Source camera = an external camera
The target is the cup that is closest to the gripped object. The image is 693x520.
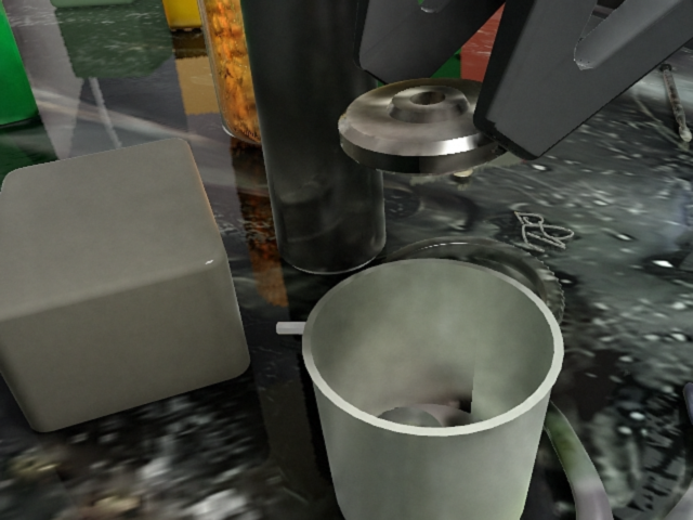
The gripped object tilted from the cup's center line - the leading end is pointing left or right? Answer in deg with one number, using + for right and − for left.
2

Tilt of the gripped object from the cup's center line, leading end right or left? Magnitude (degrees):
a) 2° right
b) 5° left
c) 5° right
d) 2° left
a

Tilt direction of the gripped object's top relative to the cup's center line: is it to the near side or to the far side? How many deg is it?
Near side, 1°

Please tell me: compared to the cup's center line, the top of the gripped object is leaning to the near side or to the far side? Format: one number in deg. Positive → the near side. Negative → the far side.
1

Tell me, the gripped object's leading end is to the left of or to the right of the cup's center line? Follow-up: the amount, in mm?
0 mm

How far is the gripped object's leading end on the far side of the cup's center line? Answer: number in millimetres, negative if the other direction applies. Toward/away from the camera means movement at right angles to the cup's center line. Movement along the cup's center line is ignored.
-8

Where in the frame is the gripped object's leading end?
(428, 136)

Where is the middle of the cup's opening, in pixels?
(429, 332)

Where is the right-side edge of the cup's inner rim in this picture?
(553, 334)

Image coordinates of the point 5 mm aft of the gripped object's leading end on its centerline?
(427, 109)

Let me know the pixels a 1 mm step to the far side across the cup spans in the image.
2.9

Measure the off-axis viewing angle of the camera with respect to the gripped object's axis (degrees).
65°

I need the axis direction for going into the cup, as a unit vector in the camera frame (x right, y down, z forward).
[0.07, 0.82, 0.57]

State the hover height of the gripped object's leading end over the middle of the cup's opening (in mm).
53 mm

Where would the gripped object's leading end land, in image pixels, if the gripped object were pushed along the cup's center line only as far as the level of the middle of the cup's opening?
(427, 354)

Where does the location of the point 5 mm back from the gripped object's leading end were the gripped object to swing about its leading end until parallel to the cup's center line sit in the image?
(428, 109)

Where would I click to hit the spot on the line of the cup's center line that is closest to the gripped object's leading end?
(430, 119)
